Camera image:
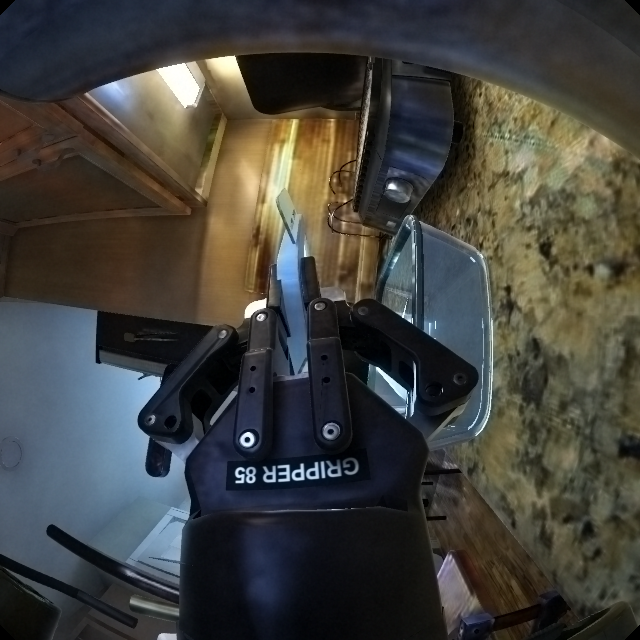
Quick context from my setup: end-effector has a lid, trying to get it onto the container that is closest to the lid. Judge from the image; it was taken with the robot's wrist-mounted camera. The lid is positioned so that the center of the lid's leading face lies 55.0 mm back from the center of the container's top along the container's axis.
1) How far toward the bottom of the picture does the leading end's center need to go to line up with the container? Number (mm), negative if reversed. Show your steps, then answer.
Leading end at (317, 327), container at (384, 344)
Gap along the axis ≈ 55.0 mm
Pushed straight on, it lands at (382, 334)
Its miss has a component of 9.5 px toward the top of the picture
Scale that way ≈ 1.23 px/mm
Offset = 9.5 / 1.23 = 7.7 mm
So: 7.7

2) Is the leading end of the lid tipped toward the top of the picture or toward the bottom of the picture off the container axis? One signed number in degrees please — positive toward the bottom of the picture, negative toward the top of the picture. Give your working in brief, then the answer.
Leading end at (317, 327)
20 mm back along its center line: (293, 330)
If it were straight, that would be at (293, 324)
The difference has a component of 5.9 px toward the bottom of the picture
At about 1.2 px/mm, that's 5.9 / 1.2 = 4.9 mm
Its rear end leans asin(4.9 / 20) = 14° that way, so its leading end points toward the top of the picture
So: -14

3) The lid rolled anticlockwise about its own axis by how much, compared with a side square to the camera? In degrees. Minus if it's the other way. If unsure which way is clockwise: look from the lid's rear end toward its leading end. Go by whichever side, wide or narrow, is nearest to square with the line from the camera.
-32

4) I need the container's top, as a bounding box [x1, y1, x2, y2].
[361, 195, 411, 471]

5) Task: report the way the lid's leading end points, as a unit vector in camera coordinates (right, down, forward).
[0.99, -0.14, -0.04]

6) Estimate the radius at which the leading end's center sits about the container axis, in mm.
14.1 mm
